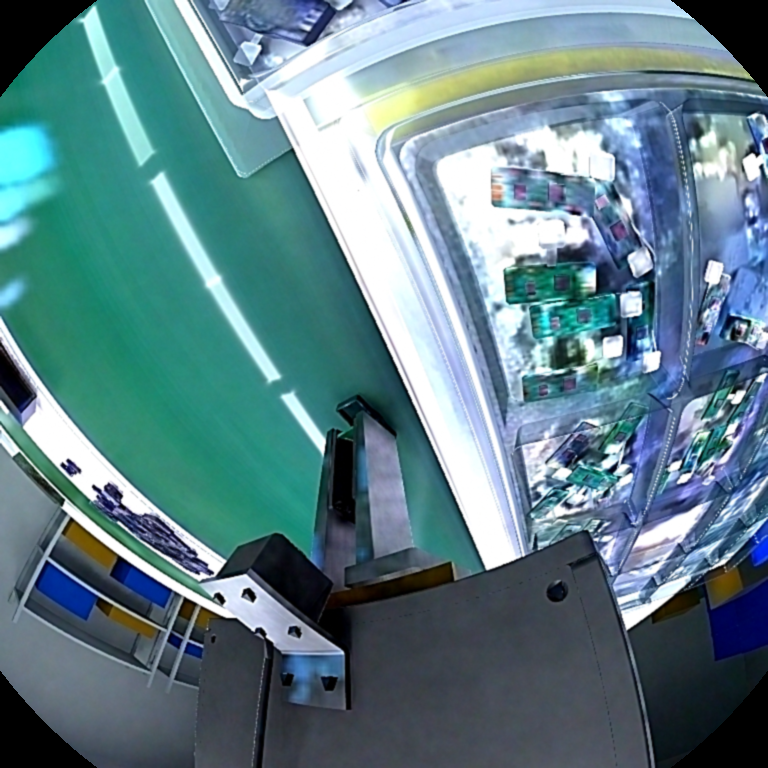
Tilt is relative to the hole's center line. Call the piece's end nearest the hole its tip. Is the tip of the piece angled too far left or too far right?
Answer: Too far left
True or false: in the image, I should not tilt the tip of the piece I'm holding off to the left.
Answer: True
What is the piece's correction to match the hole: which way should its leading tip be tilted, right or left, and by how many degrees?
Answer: Right, 28 degrees
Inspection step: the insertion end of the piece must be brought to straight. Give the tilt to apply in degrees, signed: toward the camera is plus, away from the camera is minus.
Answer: -13°
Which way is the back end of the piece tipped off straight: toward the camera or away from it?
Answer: The back end is tipped away from the camera.
